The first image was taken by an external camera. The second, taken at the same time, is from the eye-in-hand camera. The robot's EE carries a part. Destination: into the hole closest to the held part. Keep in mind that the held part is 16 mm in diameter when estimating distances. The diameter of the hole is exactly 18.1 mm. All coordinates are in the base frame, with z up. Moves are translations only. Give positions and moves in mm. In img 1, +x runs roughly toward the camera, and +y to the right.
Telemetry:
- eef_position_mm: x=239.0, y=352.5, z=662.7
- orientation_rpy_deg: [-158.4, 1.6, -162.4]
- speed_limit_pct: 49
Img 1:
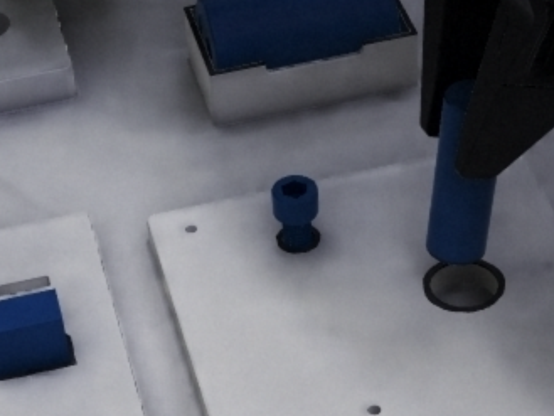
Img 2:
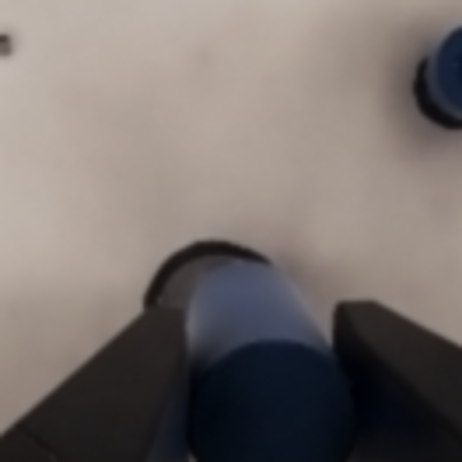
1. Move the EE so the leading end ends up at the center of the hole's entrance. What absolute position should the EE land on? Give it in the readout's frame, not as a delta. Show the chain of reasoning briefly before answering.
Now at x=239.0, y=352.5, z=662.7
Move by x=3.4, y=1.9, z=-10.2
x: 239.0 + 3.4 = 242.4
y: 352.5 + 1.9 = 354.4
z: 662.7 - 10.2 = 652.5
Answer: x=242.4, y=354.4, z=652.5
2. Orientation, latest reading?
[-158.4, 1.6, -162.4]
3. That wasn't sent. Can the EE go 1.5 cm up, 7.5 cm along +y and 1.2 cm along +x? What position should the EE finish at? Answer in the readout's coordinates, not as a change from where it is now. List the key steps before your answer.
Now at x=239.0, y=352.5, z=662.7
Move by x=12.0, y=75.0, z=15.0
x: 239.0 + 12.0 = 251.0
y: 352.5 + 75.0 = 427.5
z: 662.7 + 15.0 = 677.7
Answer: x=251.0, y=427.5, z=677.7
